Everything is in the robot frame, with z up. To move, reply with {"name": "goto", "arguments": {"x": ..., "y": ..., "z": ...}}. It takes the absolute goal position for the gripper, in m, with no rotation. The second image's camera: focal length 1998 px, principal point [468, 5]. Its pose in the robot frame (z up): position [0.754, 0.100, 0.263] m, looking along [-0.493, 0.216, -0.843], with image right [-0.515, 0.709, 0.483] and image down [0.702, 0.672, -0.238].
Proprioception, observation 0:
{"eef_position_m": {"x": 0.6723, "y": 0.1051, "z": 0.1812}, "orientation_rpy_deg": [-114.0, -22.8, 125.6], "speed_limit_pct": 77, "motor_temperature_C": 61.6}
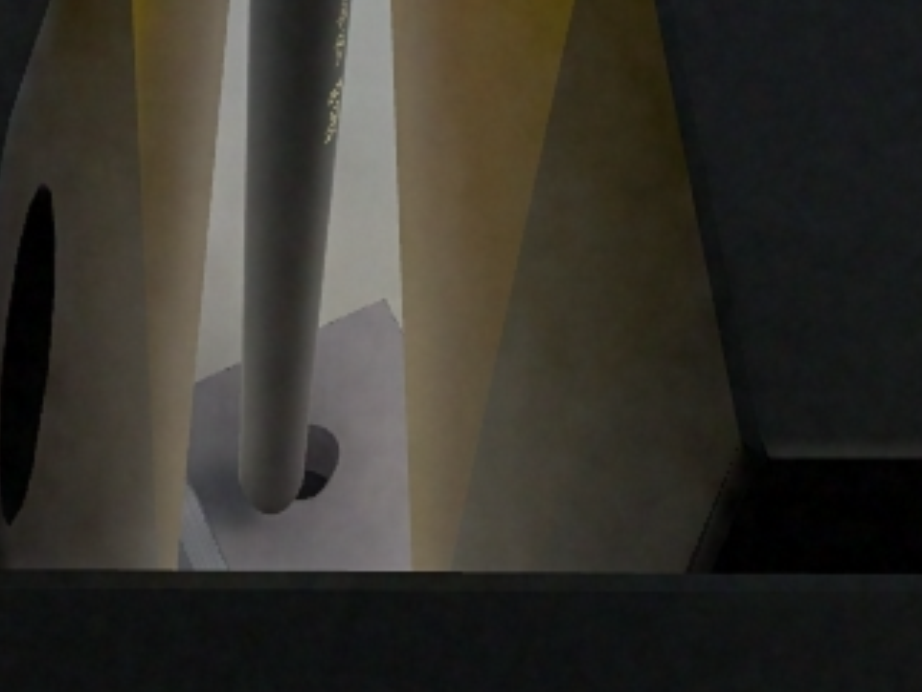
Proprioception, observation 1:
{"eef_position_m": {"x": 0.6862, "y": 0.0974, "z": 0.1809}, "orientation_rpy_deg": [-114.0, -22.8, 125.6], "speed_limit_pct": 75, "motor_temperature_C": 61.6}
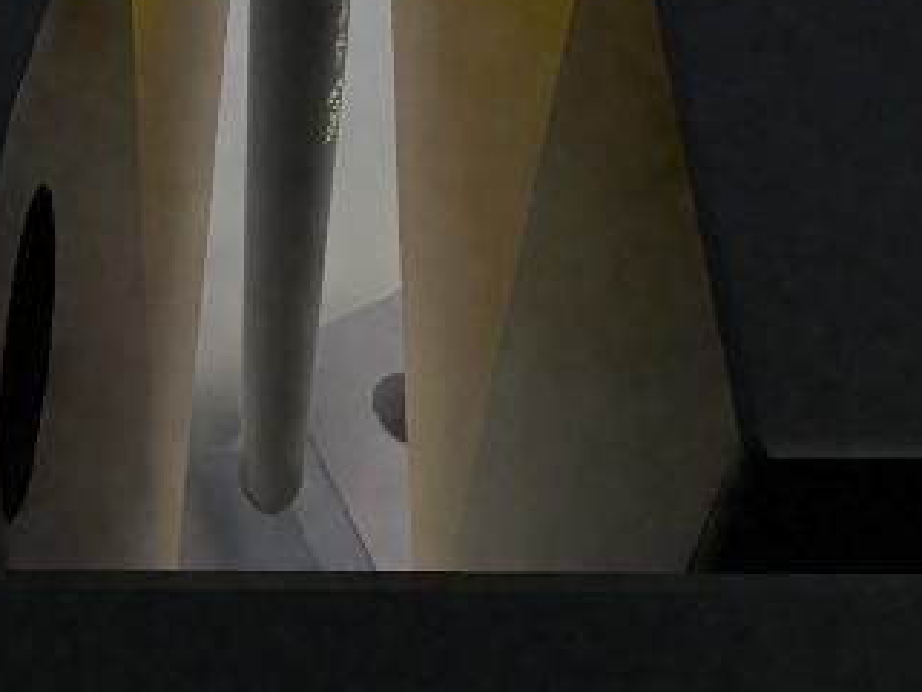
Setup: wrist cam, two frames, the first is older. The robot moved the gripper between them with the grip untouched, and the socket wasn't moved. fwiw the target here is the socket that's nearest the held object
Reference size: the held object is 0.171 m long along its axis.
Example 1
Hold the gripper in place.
{"name": "goto", "arguments": {"x": 0.6862, "y": 0.0974, "z": 0.1809}}
